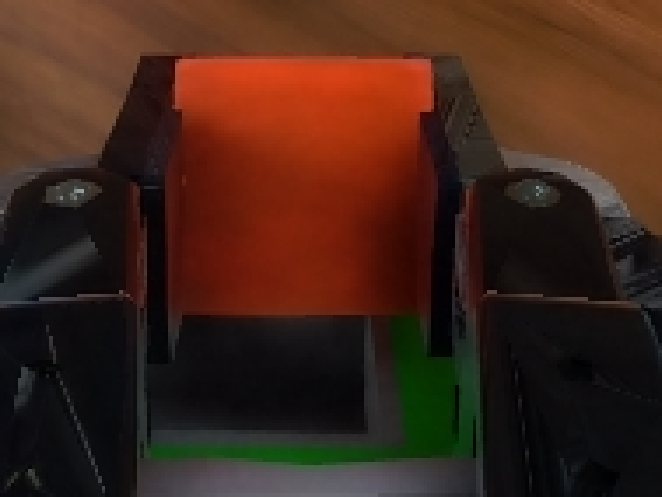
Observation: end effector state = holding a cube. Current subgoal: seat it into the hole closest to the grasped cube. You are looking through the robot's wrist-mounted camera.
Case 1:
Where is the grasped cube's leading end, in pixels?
(300, 287)
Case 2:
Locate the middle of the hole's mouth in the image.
(247, 349)
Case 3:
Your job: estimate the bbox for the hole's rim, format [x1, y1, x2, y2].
[94, 284, 382, 433]
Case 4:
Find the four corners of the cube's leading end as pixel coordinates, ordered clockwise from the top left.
(193, 265), (402, 264), (433, 316), (170, 317)
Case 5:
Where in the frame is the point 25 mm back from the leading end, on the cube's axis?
(300, 87)
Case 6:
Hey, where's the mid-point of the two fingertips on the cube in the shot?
(300, 123)
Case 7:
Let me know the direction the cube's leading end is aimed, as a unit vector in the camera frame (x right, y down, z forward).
[0.00, 1.00, -0.06]
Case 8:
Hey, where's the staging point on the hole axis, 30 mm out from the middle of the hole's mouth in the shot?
(247, 110)
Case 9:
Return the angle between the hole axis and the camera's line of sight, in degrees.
59°
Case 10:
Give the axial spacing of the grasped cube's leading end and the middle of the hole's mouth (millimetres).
4 mm
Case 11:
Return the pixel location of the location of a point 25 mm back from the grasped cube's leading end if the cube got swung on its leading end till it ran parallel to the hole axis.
(302, 97)
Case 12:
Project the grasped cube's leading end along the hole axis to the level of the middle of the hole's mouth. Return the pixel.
(299, 319)
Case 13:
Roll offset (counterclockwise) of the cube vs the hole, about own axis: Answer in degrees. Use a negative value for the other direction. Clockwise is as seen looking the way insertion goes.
2
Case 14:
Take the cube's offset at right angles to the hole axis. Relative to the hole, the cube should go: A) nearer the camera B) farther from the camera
A
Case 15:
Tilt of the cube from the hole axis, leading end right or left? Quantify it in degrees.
0°
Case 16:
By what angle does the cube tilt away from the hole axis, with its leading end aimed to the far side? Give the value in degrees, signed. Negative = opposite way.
-16
